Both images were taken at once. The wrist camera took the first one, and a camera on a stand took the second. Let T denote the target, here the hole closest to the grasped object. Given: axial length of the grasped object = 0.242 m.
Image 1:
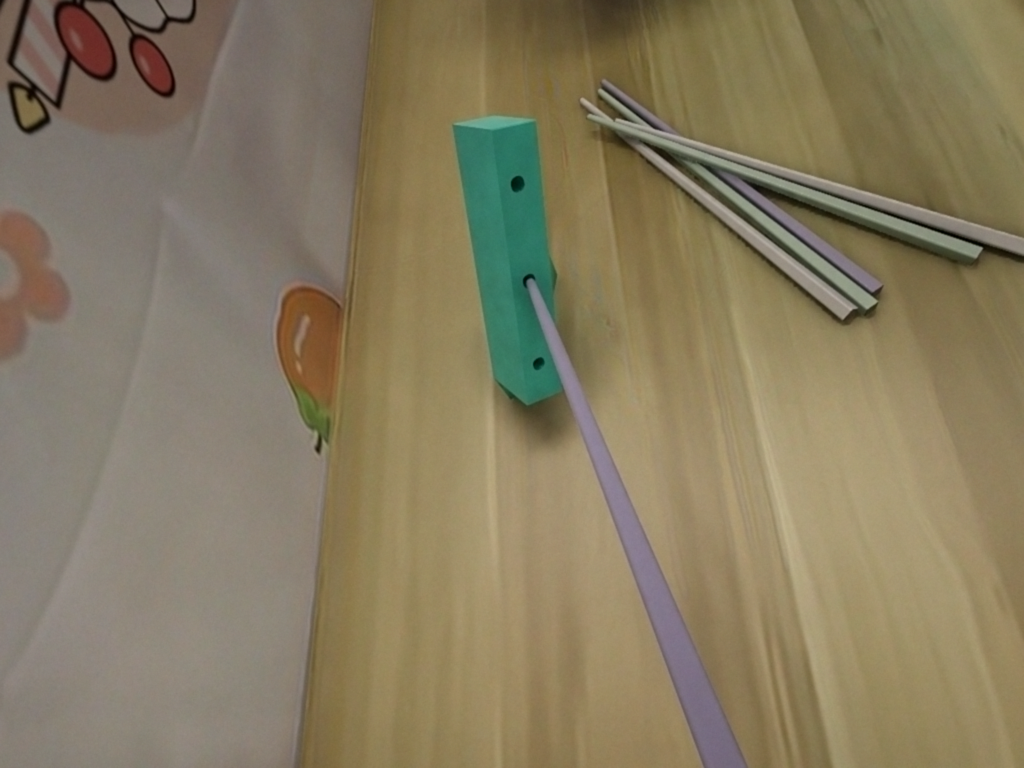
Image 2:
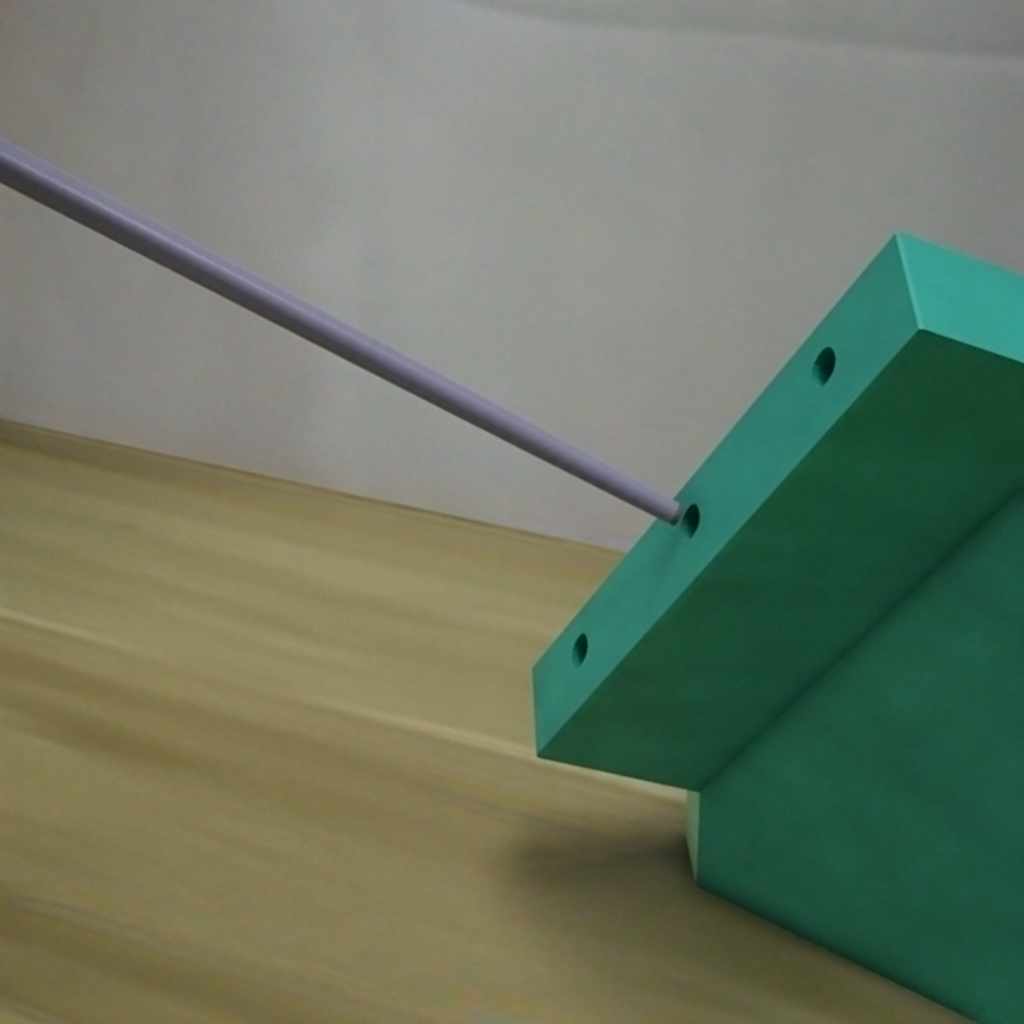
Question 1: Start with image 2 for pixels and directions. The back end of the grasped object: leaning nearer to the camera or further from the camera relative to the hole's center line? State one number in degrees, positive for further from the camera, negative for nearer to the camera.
+19

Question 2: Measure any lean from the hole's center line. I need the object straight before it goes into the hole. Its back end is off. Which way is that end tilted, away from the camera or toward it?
Away from the camera.

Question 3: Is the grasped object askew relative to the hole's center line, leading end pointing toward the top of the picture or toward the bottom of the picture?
down

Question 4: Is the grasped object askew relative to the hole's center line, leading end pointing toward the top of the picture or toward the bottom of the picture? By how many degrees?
down, 12 degrees

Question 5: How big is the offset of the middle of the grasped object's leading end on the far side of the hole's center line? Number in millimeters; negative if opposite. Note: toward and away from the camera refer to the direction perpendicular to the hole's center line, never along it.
0

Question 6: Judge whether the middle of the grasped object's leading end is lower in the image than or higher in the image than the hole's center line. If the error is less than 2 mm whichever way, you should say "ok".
ok
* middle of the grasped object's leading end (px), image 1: (530, 282)
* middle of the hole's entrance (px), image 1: (529, 281)
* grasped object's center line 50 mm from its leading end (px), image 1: (552, 338)
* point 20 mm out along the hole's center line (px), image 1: (553, 293)
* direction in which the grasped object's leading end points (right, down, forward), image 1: [-0.14, -0.56, 0.82]
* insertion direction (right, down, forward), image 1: [-0.49, -0.39, 0.78]
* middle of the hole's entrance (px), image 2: (690, 522)
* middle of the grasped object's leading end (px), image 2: (679, 516)
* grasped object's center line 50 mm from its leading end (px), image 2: (423, 382)
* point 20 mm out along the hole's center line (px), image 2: (587, 494)
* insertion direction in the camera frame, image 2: [0.90, 0.24, 0.35]
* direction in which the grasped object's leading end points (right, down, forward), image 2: [0.89, 0.46, 0.04]
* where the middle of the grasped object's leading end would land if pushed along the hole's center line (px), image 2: (690, 519)
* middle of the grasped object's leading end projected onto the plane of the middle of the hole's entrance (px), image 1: (528, 281)

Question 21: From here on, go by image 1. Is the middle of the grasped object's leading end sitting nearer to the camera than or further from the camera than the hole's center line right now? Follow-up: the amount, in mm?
nearer, 1 mm

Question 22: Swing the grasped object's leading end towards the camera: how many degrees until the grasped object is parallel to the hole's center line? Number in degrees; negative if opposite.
+14
